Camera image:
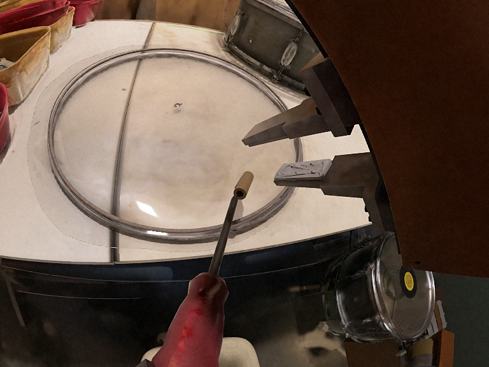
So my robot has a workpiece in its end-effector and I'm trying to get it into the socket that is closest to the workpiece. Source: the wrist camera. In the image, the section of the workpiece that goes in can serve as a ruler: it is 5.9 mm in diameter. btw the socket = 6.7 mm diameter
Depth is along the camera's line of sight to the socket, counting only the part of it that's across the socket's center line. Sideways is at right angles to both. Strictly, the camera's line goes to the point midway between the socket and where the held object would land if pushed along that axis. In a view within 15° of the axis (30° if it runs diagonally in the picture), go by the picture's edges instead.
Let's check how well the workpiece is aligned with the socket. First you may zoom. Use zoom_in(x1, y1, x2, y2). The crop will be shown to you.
zoom_in(190, 150, 290, 250)
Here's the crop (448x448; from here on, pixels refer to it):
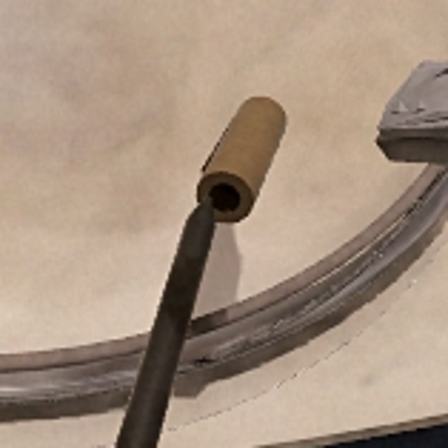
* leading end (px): (208, 199)
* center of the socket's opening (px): (224, 198)
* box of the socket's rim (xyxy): [208, 183, 240, 212]
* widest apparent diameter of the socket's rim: 34 px
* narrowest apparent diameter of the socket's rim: 28 px
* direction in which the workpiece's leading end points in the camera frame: [0.12, -0.49, 0.87]
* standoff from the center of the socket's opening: 3 mm
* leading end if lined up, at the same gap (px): (221, 204)
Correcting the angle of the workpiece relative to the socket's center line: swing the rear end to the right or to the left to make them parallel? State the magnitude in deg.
left, 6 deg
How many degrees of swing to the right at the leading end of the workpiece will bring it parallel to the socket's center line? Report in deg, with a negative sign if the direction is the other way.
6
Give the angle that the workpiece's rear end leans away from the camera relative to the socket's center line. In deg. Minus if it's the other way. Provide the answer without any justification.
1
